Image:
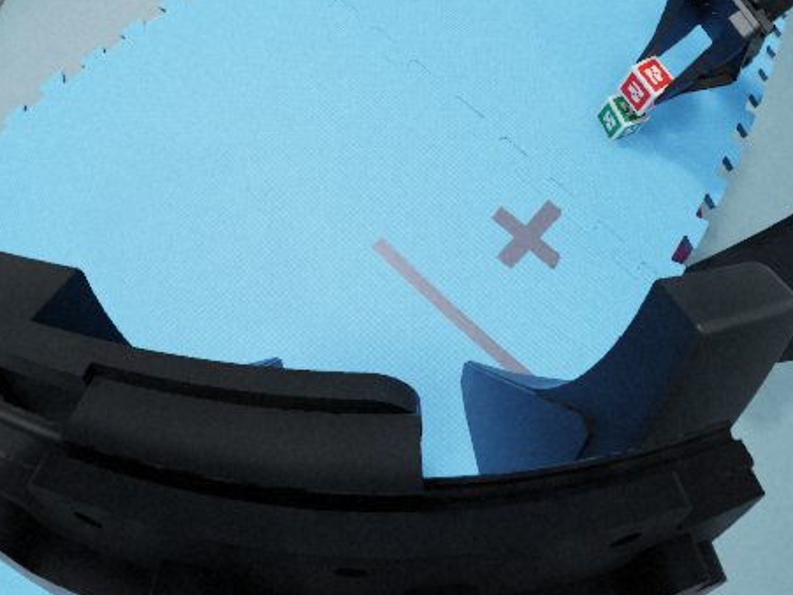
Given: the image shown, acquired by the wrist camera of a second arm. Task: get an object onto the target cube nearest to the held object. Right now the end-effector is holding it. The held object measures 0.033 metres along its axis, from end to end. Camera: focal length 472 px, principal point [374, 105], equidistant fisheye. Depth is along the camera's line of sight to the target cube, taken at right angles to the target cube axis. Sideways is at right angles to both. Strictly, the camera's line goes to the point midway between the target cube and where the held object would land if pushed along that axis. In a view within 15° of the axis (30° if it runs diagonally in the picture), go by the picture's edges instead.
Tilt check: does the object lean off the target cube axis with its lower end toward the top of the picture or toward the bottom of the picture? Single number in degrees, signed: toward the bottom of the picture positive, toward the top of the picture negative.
1
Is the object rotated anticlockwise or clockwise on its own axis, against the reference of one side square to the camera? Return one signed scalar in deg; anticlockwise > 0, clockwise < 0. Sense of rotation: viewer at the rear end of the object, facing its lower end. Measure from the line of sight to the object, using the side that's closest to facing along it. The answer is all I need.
-15
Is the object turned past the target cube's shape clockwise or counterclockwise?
counterclockwise
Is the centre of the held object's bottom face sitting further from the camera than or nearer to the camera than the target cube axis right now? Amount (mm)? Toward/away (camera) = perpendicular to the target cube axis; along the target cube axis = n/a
Hard to tell from this view: probably between 4.0 mm nearer and 6.0 mm further. I'd look again from closer, or from another side.
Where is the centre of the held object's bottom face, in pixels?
[638, 95]
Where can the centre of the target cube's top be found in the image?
[629, 107]
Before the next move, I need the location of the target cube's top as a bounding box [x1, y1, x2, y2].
[607, 88, 650, 127]
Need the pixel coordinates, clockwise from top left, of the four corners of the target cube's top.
[607, 96], [633, 88], [650, 117], [624, 127]
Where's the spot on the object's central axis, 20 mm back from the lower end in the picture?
[648, 83]
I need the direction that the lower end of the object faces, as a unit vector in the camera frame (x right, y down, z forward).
[0.00, 0.52, 0.85]
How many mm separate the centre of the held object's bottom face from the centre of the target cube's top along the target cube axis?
17.8 mm
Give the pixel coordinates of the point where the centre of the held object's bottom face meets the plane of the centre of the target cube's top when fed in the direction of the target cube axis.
[630, 105]
